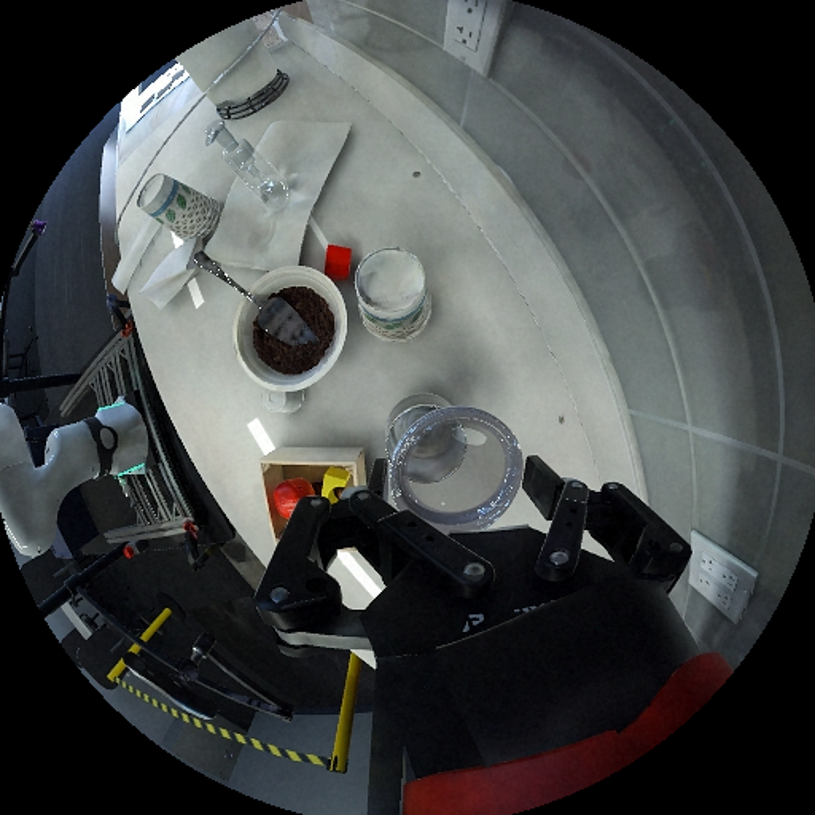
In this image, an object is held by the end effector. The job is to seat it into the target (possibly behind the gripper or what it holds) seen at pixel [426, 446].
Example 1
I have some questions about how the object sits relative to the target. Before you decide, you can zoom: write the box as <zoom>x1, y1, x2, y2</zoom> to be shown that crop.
<zoom>300, 270, 570, 540</zoom>
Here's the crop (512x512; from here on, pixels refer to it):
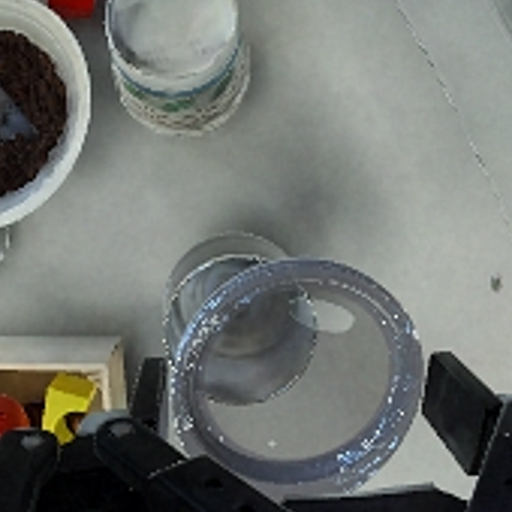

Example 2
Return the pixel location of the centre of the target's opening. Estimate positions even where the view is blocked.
(241, 333)

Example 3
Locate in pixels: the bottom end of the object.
(294, 370)

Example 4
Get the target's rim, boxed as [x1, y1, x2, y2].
[167, 259, 314, 402]

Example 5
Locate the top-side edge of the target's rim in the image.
(242, 258)

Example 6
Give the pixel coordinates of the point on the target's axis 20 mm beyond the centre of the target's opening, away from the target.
(243, 345)

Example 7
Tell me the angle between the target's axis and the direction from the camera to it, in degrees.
16

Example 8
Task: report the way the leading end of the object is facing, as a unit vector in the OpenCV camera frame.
[-0.02, -0.25, 0.97]

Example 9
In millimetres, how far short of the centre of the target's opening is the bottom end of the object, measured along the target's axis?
Hard to tell at this size: roughly 86 to 115 mm. A closer look would help.

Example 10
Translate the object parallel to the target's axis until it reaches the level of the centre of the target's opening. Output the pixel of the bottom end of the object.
(262, 299)

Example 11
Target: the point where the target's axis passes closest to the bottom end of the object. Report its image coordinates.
(260, 422)

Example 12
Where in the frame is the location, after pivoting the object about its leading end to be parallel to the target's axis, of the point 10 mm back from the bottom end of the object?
(298, 381)

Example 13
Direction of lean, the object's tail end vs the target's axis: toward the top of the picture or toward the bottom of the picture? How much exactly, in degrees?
6 degrees down

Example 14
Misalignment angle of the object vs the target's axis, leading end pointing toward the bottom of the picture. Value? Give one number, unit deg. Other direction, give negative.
-6

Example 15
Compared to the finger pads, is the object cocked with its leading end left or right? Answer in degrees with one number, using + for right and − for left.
0

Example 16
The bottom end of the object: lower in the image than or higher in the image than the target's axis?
higher

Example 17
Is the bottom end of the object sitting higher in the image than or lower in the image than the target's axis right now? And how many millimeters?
18.0 mm higher
